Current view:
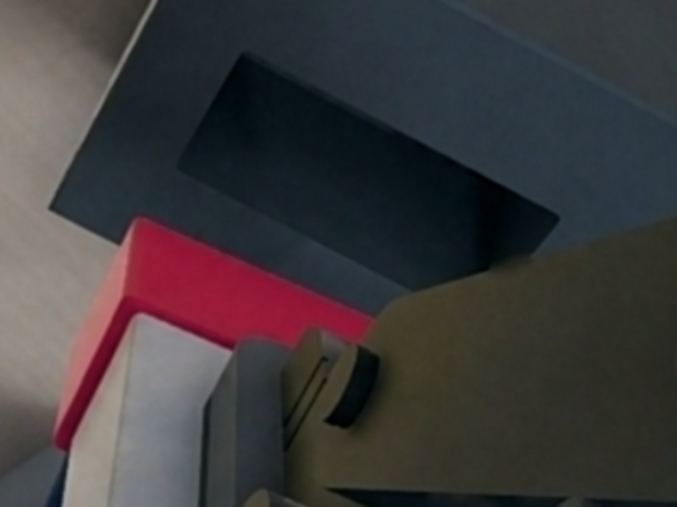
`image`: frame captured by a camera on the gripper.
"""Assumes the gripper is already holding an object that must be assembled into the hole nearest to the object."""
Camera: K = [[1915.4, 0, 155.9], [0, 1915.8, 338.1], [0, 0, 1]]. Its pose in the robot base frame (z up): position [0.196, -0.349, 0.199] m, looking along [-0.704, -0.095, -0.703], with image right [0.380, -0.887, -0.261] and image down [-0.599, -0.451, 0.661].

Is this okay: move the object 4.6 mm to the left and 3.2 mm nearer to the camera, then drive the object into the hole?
Not yet. That move goes the wrong way. Tilt the object's tail end 8° to the left and 21° further from the camera, pivoting on its leading end. Shift the object 4.6 mm to the right and 3.2 mm nearer to the camera. Then push it straight in.

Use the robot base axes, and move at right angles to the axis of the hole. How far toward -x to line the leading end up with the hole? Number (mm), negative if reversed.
-4.1

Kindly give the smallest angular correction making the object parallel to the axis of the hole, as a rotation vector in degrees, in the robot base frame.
[-4, -22, 0]

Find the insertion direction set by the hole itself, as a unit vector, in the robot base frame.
[0.00, 0.00, -1.00]

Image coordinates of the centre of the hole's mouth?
[363, 192]

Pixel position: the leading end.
[267, 356]

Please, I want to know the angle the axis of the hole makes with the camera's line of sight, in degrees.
39°

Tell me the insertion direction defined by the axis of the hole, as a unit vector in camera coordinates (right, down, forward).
[0.26, -0.66, 0.70]

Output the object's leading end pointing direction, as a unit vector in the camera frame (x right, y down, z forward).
[0.04, -0.41, 0.91]

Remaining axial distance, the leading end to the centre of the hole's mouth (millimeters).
26.4 mm

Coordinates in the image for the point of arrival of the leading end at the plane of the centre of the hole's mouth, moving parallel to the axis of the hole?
[318, 200]
